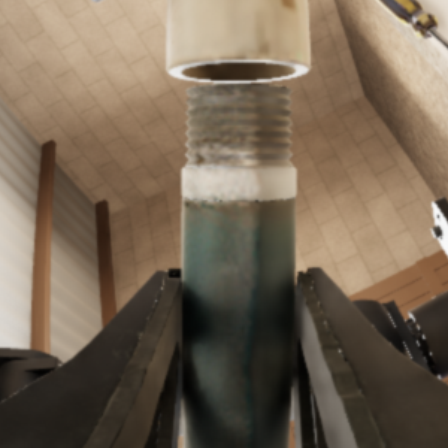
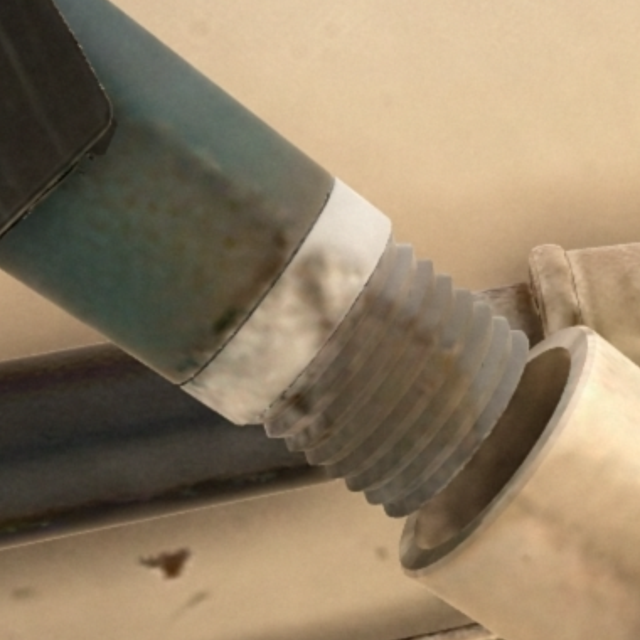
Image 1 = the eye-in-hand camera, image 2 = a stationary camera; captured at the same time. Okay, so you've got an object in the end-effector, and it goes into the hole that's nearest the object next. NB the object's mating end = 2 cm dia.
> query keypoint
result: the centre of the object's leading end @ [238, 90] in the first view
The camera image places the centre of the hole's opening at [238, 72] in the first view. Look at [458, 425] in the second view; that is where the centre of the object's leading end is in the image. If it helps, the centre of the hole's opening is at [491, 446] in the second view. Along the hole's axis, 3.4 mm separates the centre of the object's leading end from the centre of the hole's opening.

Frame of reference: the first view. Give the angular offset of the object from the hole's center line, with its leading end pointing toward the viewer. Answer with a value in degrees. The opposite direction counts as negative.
0
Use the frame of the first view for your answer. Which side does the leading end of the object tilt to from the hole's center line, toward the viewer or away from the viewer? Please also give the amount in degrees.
0 degrees
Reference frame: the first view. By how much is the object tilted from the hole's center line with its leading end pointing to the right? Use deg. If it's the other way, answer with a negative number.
1
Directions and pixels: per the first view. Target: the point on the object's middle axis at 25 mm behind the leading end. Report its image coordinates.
[238, 223]
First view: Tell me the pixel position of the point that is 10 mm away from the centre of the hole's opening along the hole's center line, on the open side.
[239, 125]
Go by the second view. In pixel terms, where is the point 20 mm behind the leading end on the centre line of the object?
[254, 279]
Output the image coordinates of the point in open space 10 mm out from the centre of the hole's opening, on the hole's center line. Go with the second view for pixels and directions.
[396, 376]
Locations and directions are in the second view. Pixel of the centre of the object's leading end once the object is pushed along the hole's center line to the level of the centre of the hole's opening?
[489, 448]
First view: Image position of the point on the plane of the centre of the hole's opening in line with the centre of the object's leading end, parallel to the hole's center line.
[238, 72]
